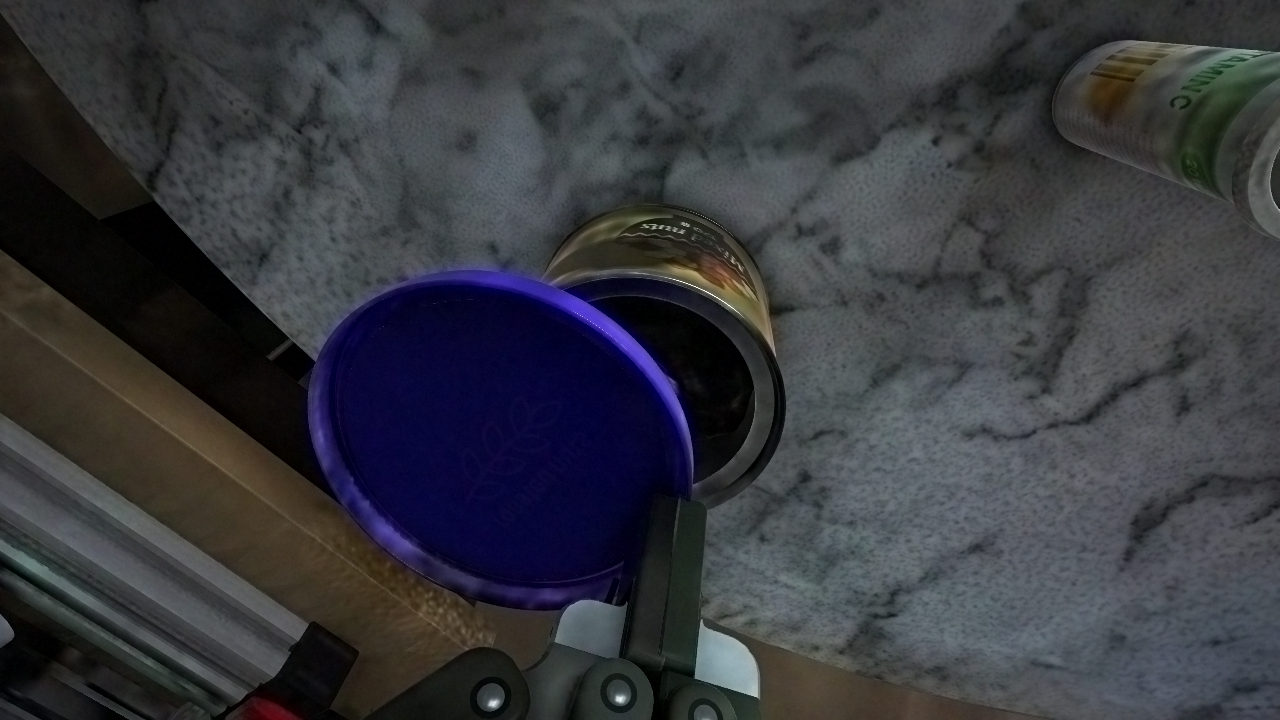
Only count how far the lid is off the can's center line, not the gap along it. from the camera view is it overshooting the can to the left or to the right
to the left
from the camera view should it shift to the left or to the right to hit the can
to the right
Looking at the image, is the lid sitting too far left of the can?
Yes
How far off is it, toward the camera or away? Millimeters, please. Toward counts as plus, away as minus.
+6 mm
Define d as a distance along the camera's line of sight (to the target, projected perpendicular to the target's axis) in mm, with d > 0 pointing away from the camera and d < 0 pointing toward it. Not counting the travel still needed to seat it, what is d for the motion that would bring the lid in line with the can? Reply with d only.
6
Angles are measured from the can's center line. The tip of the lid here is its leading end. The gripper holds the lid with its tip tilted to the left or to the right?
The tip is tilted to the right.
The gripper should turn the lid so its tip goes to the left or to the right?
So the tip goes to the left.
